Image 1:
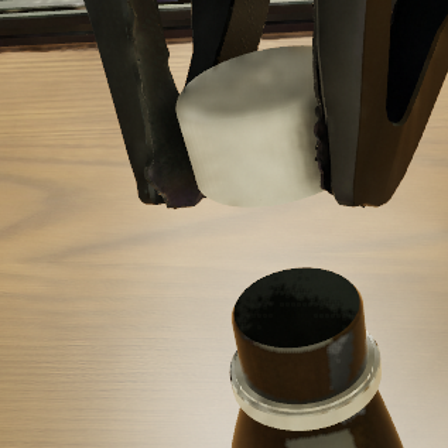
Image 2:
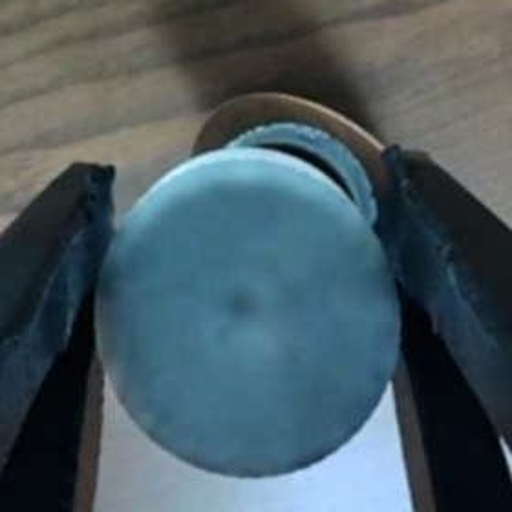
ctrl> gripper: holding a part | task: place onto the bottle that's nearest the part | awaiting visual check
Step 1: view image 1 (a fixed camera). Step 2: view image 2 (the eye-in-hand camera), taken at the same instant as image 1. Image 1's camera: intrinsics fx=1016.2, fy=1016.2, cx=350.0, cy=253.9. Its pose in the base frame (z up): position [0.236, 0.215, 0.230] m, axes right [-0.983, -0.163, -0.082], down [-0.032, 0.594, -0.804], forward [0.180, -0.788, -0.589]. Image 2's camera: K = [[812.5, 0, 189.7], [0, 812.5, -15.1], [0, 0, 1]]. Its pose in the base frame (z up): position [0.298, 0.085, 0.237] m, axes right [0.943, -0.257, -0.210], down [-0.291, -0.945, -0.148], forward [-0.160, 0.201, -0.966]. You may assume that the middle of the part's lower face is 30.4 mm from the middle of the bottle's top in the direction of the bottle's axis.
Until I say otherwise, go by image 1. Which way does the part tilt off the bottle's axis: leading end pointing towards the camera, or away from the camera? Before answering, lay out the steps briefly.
If it were straight, the part would be seen about 60° from end-on
It's seen about 64° from end-on
Its back end leans 64 - 60 = 4° away from the camera, so its leading end points towards the camera
Answer: Towards

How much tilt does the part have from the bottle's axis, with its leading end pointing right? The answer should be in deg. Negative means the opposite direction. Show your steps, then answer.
Leading end at (283, 161)
10 mm back along its center line: (269, 109)
If it were straight, that would be at (276, 110)
The difference has a component of 6.3 px left
At about 6.0 px/mm, that's 6.3 / 6.0 = 1.0 mm
Its back end leans asin(1.0 / 10) = 6° that way, so its leading end points right
Answer: 6

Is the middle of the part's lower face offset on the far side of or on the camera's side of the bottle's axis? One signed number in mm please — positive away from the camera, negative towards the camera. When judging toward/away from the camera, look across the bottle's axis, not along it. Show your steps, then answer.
Leading end at (283, 161), bottle at (296, 305)
Gap along the axis ≈ 30.4 mm
Pushed straight on, it lands at (302, 298)
Its miss has a component of 5.9 px away from the camera
Scale that way ≈ 3.28 px/mm
Offset = 5.9 / 3.28 = 1.8 mm
Answer: 1.8
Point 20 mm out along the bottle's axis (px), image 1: (284, 218)
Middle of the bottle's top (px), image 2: (276, 226)
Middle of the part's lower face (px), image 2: (246, 282)
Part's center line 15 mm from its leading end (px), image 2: (245, 316)
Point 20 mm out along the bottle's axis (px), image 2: (259, 248)
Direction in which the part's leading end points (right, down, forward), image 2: [0.08, 0.14, 0.99]
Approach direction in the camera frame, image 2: [0.21, 0.15, 0.97]
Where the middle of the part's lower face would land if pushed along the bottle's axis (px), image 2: (275, 241)

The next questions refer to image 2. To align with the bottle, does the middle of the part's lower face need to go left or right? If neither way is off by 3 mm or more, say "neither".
neither
